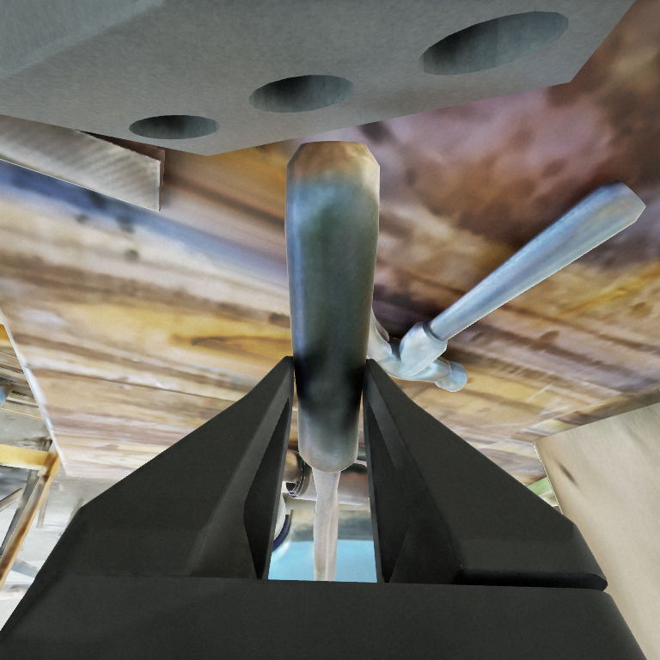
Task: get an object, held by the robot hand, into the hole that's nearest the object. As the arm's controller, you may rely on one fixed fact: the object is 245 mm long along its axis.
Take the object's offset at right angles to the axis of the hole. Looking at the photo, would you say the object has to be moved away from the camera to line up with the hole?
No

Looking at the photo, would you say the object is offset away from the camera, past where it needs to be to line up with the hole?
Yes

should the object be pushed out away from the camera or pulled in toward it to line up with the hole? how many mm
pulled in toward the camera, 2 mm

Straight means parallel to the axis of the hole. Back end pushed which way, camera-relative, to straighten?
Toward the camera.

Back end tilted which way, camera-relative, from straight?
Away from the camera.

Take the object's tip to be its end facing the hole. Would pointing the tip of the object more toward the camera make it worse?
Yes

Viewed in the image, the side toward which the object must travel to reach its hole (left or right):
Left

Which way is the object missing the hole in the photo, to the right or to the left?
It's missing it to the right.

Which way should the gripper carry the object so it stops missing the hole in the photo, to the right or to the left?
It should carry it to the left.

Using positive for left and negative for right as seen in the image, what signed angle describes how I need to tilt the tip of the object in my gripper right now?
6°
